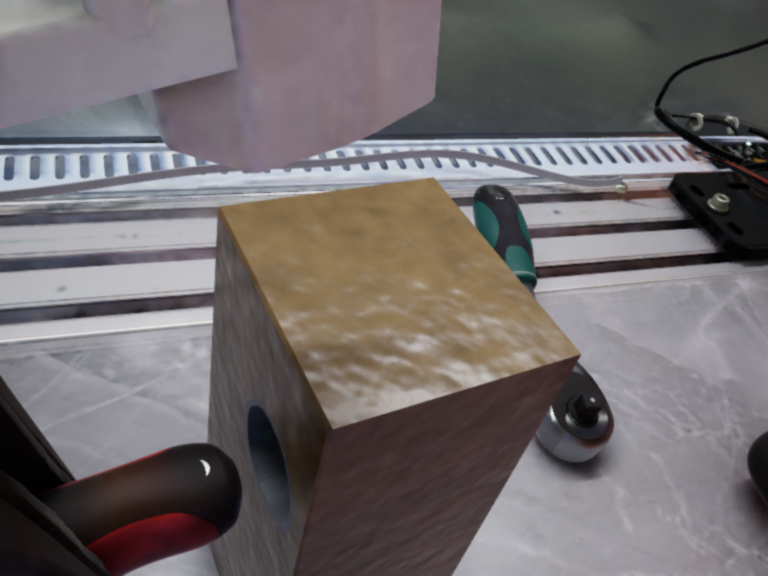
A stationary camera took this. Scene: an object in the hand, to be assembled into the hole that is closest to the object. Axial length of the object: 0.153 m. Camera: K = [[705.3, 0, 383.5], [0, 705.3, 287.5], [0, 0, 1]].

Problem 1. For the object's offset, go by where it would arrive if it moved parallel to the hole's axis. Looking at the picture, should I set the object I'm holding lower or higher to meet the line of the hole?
higher

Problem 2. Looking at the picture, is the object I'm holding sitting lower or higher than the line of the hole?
lower

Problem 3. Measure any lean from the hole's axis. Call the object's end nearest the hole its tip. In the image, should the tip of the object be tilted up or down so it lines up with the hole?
down

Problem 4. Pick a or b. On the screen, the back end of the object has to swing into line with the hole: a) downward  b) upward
b

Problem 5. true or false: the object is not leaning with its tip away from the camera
true

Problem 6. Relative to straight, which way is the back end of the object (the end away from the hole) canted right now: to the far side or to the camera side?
Far side

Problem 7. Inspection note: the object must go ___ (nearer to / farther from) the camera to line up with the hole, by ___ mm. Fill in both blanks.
Nearer to, 10.3 mm
